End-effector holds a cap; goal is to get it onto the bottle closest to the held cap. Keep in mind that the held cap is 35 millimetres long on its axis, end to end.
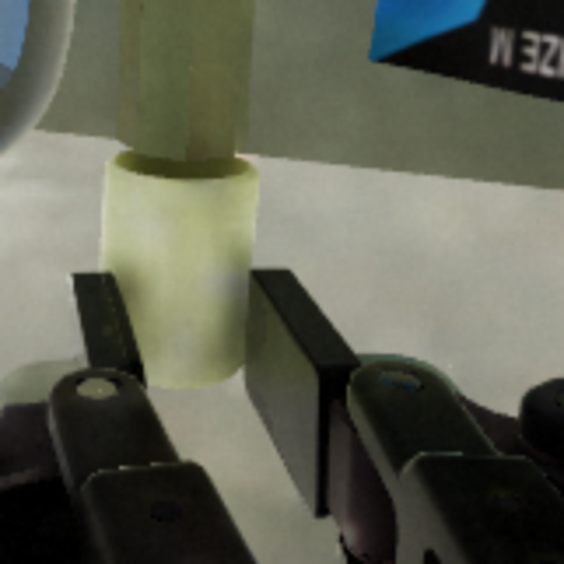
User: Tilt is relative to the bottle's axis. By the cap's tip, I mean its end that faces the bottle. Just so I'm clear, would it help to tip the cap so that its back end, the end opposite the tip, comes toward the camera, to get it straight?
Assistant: No
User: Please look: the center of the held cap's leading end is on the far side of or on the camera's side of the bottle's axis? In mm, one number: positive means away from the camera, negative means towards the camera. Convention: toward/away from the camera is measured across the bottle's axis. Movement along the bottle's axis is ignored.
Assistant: -0.2
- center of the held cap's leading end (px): [181, 162]
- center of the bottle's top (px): [181, 141]
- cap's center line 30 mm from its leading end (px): [174, 334]
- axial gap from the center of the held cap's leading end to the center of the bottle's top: 3.5 mm
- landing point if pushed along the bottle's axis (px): [182, 141]
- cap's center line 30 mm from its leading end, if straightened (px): [174, 328]
